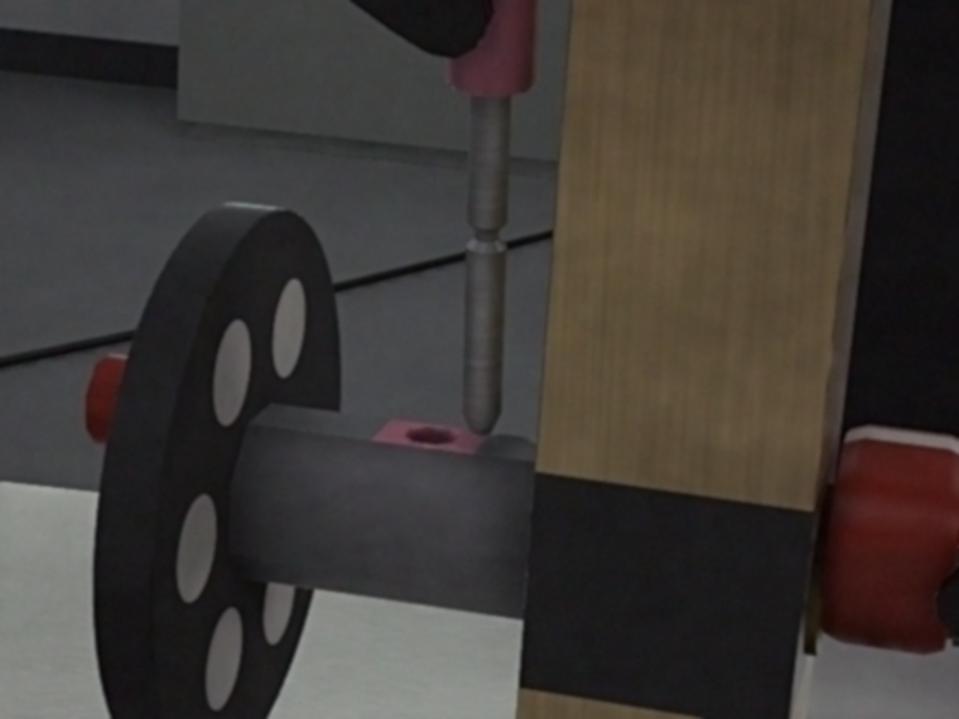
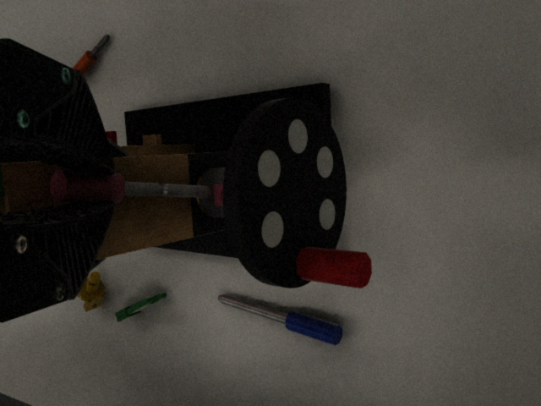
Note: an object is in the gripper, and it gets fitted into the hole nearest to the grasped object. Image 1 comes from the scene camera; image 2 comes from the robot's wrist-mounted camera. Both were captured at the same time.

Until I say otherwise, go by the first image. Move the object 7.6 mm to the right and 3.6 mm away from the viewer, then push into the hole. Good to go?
Not yet. That move goes the wrong way. Swing the object's rear end 2° to the right and 7° away from the viewer, pivoting on its leading end. Shift the object 7.6 mm to the left and 3.6 mm away from the viewer. Then slide it straight in.
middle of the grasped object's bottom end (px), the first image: [481, 432]
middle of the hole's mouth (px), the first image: [431, 436]
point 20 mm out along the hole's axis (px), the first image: [439, 312]
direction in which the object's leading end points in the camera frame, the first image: [-0.03, 0.91, 0.41]
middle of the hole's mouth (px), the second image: [225, 195]
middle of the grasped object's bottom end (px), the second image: [210, 192]
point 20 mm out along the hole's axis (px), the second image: [196, 199]
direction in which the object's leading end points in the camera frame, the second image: [0.61, 0.01, 0.79]
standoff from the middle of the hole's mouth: 2.4 mm
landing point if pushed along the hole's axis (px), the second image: [213, 191]
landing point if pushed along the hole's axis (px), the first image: [480, 447]
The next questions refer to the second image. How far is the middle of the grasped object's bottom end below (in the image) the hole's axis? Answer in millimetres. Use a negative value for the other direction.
-2.7
